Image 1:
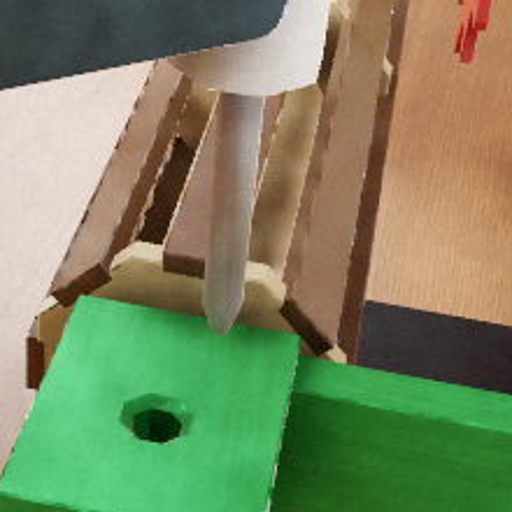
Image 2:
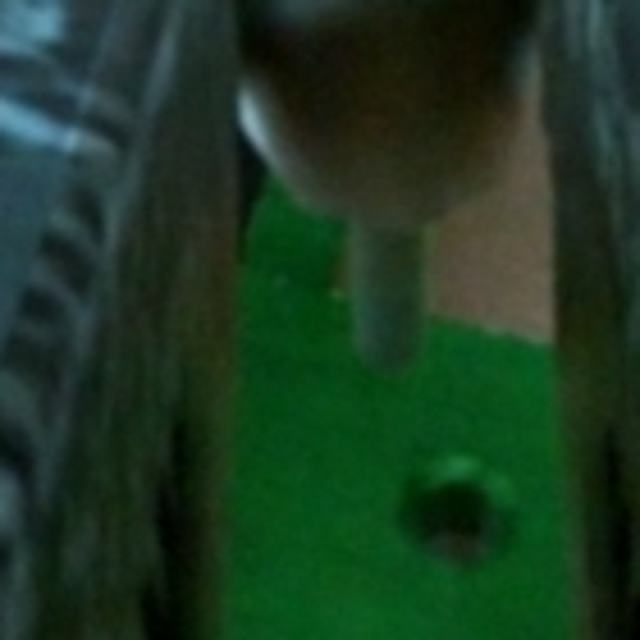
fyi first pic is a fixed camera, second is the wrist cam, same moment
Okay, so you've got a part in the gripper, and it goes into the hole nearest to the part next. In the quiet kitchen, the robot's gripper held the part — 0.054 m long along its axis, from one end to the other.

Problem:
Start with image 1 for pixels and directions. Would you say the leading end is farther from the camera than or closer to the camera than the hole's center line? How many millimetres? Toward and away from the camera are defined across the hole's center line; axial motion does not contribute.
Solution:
farther, 5 mm
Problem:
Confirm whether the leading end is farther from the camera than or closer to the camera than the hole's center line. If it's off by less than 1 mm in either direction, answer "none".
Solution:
farther
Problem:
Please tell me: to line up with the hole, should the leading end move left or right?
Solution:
left
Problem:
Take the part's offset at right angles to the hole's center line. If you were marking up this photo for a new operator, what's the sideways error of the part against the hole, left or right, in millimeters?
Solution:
Right, 6 mm
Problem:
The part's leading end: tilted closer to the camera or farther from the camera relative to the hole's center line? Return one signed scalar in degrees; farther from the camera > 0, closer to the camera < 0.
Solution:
-1
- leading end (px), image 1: [219, 331]
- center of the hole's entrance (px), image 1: [156, 418]
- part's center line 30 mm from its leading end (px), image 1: [243, 80]
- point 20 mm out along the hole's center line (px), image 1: [171, 271]
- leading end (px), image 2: [390, 365]
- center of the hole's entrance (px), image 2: [458, 515]
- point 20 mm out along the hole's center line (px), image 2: [470, 382]
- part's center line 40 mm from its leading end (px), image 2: [388, 22]
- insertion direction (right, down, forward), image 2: [0.04, 0.49, 0.87]
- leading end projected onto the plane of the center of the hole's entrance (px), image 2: [389, 424]
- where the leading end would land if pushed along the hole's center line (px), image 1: [211, 393]
